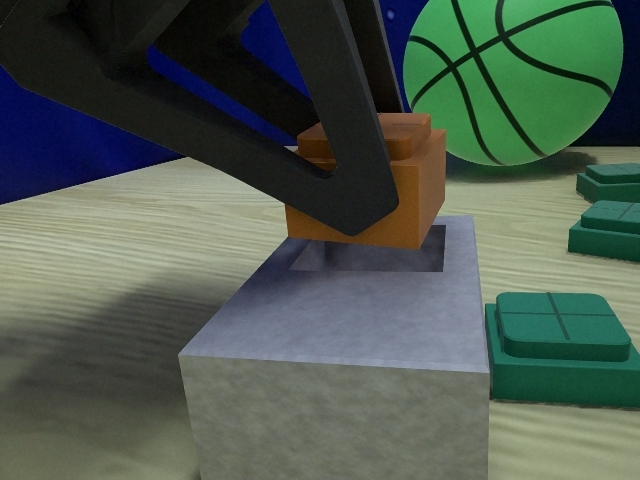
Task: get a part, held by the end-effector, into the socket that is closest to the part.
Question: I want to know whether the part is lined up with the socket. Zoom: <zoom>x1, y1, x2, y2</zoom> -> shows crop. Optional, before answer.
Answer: <zoom>190, 120, 450, 380</zoom>
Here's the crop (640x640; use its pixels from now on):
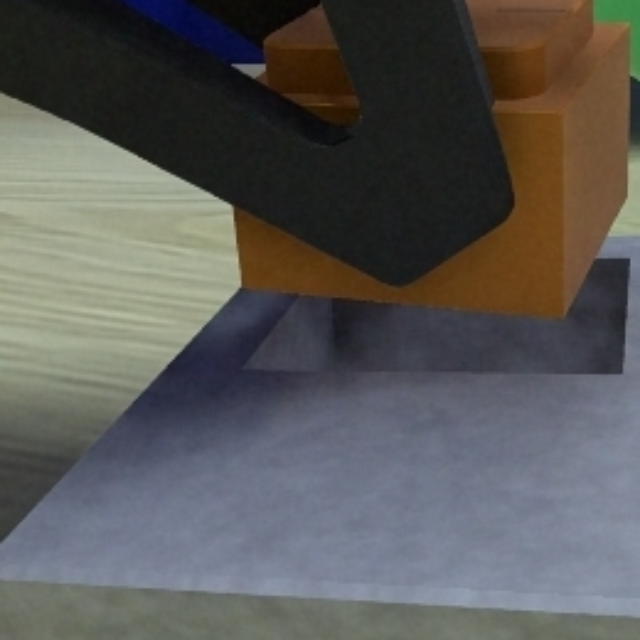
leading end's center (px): (444, 240)
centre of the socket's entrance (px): (452, 309)
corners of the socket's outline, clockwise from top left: (326, 260), (630, 257), (623, 374), (241, 369)
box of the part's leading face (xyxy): [240, 180, 628, 319]
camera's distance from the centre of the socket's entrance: 13.7 cm
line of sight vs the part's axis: 68 deg
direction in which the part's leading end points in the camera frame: [0.08, 0.91, 0.41]
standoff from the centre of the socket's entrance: 7.4 mm
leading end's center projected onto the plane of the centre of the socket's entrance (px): (448, 307)
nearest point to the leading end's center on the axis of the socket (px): (448, 241)

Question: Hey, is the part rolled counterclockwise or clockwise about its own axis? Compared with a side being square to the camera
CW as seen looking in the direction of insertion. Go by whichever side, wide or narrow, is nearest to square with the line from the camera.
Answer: clockwise

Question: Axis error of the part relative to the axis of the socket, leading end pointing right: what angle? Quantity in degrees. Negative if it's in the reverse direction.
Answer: 0

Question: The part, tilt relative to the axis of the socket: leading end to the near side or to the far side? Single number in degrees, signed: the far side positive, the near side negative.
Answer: 6

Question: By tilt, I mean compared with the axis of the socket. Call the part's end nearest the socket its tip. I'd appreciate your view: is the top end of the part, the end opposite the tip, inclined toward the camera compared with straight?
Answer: Yes

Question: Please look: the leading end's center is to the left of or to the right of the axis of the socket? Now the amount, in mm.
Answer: 0.4 mm left

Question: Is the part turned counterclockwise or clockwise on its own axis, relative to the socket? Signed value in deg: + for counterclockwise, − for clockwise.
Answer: -9

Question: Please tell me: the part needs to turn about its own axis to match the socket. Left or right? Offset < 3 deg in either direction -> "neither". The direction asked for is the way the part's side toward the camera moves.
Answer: right
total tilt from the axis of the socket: 6 deg
